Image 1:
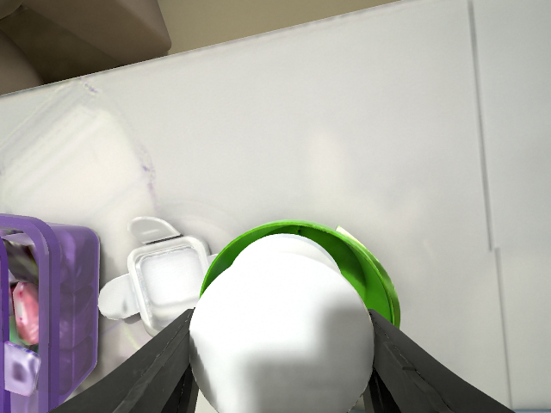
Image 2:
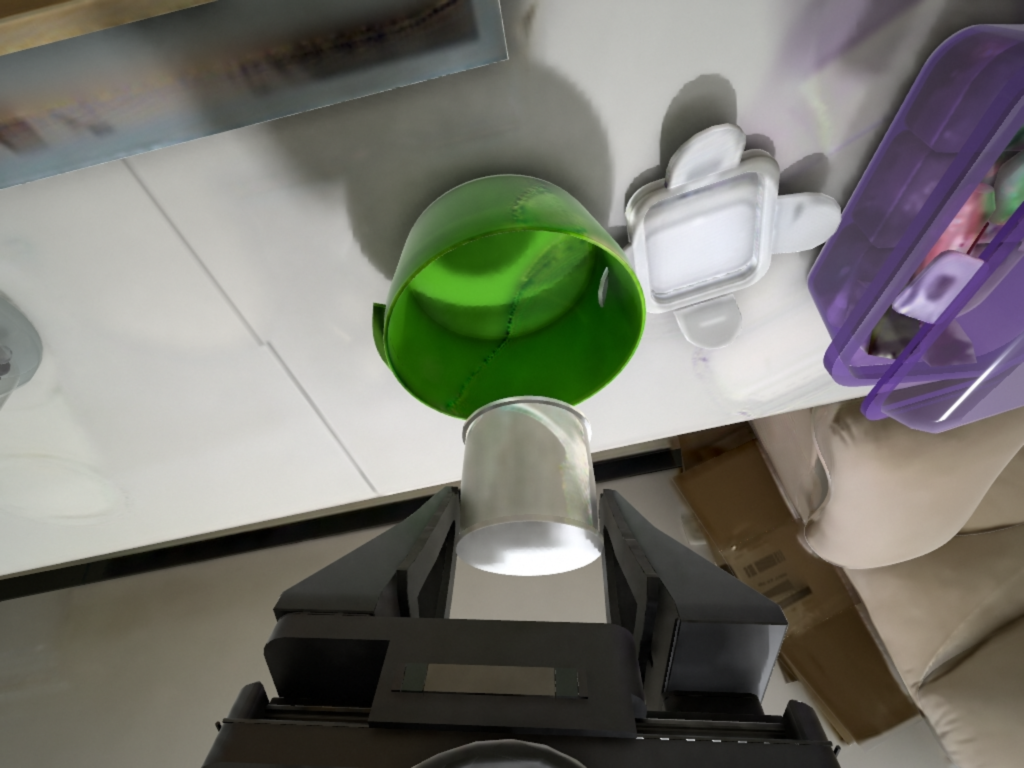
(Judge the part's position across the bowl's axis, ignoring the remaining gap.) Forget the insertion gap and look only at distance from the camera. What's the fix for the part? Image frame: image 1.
Move it away from the camera.
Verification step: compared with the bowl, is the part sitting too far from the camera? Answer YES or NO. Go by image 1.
NO
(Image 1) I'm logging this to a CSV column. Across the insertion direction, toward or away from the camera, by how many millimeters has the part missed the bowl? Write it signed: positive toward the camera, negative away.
22.6
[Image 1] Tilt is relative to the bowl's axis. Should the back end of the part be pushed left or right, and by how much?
Left, 6.1°
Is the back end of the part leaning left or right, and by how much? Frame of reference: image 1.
Right, 6.1°
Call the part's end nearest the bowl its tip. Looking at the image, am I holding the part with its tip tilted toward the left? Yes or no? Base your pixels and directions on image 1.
Yes
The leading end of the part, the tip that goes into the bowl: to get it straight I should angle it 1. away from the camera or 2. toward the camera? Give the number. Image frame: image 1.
2
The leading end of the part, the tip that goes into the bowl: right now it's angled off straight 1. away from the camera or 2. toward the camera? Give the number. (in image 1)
1
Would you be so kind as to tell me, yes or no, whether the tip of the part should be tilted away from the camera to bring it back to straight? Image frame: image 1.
No
